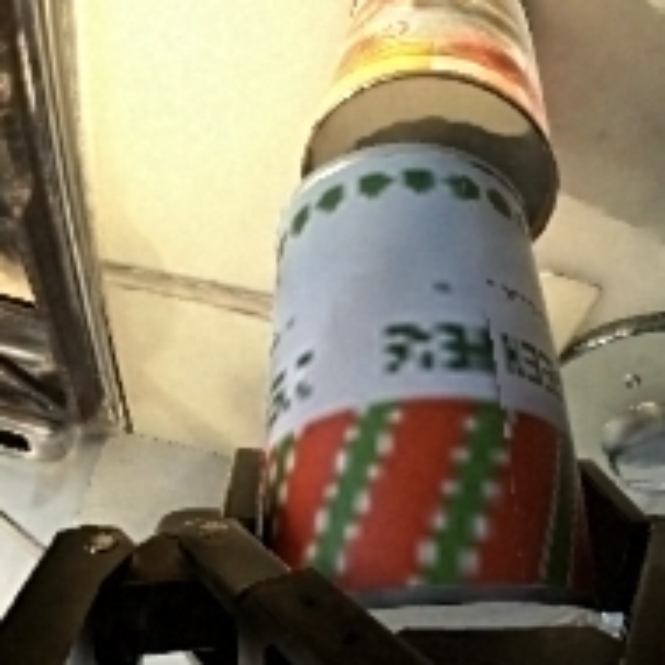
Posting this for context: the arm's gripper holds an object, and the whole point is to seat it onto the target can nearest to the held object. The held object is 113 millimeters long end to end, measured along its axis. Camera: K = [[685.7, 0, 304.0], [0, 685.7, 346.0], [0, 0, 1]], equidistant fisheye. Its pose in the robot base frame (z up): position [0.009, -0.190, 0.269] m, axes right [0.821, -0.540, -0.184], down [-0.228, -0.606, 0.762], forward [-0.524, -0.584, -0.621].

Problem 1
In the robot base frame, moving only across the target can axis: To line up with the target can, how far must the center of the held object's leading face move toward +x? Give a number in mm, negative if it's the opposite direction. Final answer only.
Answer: 12.8
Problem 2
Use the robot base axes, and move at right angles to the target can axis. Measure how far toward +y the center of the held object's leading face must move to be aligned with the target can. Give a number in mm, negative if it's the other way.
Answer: 9.2
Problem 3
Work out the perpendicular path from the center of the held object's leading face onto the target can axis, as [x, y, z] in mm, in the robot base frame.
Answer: [12.8, 9.2, 0.0]
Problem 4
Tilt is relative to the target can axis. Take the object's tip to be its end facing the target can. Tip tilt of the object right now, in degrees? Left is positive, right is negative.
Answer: +9°
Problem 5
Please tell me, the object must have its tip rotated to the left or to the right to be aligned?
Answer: To the right.
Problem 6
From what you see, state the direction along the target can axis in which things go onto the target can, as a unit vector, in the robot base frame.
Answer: [0.00, 0.00, -1.00]
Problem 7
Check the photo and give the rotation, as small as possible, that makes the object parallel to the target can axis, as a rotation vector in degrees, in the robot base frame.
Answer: [-9, -5, 0]
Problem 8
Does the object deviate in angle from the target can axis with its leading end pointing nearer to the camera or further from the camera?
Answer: nearer
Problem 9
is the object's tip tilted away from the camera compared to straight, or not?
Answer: no
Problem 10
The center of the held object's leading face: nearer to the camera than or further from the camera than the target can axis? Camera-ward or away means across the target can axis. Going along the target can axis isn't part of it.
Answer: further
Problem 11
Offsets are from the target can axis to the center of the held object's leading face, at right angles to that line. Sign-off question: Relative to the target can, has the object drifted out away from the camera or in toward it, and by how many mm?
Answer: Out away from the camera, 14.6 mm
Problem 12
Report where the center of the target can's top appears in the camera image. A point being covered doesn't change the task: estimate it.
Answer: [429, 188]
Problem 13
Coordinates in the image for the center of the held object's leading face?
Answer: [402, 241]
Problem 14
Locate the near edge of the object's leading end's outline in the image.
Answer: [413, 141]
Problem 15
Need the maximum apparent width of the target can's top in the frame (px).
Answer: 259 px
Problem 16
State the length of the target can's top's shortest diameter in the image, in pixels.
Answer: 207 px
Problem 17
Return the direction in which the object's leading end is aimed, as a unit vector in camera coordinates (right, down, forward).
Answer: [0.03, -0.82, 0.57]
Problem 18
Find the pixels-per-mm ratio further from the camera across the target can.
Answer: 2.8
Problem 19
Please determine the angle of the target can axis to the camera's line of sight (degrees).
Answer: 37 degrees
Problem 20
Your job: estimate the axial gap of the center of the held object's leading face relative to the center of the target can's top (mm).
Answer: 8.1 mm
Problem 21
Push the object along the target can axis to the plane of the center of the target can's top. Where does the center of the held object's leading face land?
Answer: [404, 224]
